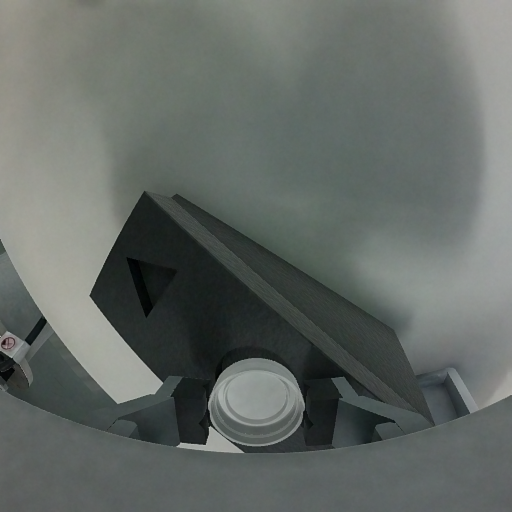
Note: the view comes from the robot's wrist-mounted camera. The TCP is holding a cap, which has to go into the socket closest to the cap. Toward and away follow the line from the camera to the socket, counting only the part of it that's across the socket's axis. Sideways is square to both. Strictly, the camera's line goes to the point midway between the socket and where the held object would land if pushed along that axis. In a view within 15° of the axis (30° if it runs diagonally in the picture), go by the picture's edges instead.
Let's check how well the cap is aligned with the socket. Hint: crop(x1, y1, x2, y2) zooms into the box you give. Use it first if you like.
crop(190, 290, 350, 450)
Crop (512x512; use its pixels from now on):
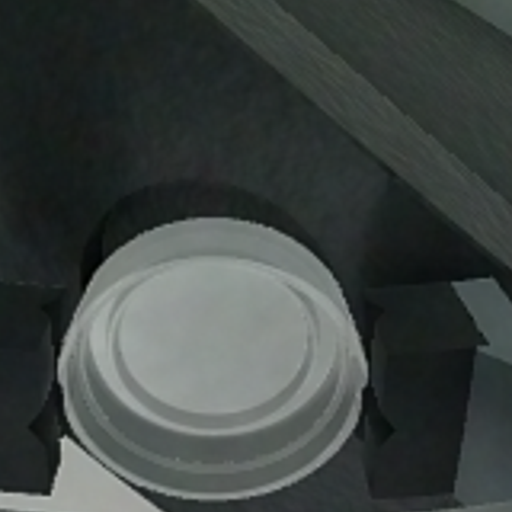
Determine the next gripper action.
Swing the cap's back end 12° left and 9° farther from the camera, pivoting on its leading end. Shift the cap 3 mm left and 1 mm closer to the camera. Then guide it straight in.
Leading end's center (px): (213, 335)
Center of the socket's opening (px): (205, 301)
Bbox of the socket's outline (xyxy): [81, 179, 341, 405]
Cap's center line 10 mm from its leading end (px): (212, 381)
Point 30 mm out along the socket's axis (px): (115, 455)
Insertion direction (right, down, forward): [0.27, -0.05, 0.96]
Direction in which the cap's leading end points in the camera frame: [0.01, 0.00, 1.00]
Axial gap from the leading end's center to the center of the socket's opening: 4 mm
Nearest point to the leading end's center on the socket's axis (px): (195, 319)
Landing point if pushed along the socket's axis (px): (222, 316)
